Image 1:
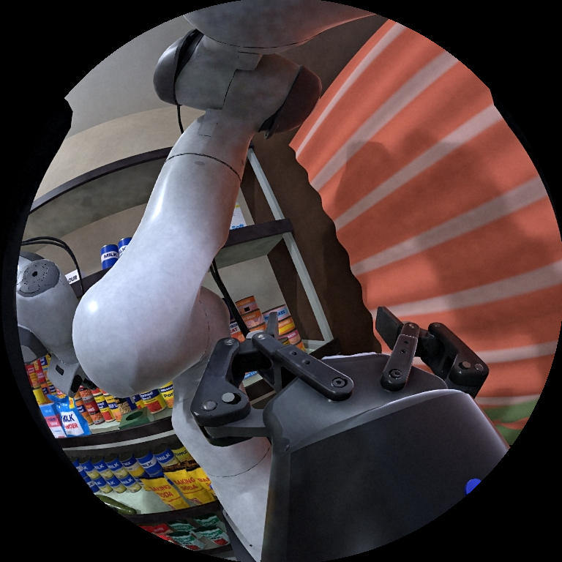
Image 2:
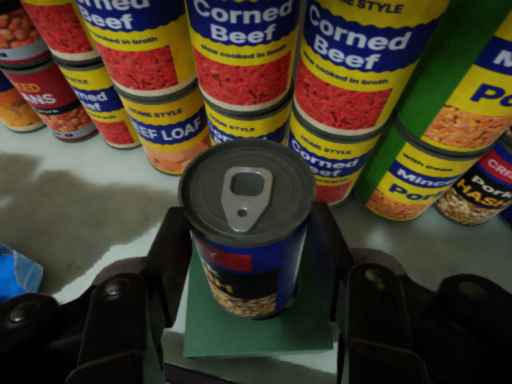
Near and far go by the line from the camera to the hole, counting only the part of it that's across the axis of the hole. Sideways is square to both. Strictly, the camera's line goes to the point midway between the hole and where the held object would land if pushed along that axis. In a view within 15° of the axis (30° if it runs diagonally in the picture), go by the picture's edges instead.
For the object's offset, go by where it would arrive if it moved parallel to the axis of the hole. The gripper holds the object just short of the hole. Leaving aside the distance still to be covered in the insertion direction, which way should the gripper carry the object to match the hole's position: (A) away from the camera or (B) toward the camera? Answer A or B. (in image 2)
A
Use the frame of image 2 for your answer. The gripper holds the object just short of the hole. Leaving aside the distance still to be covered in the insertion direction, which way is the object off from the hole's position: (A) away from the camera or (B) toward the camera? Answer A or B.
B
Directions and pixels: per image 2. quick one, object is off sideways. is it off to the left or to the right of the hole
to the left
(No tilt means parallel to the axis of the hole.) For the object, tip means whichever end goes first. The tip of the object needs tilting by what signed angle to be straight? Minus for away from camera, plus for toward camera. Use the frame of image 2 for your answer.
-8°
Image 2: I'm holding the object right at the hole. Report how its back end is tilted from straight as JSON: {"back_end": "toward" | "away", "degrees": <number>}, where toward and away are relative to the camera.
{"back_end": "away", "degrees": 8}
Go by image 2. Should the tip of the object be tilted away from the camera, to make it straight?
Yes
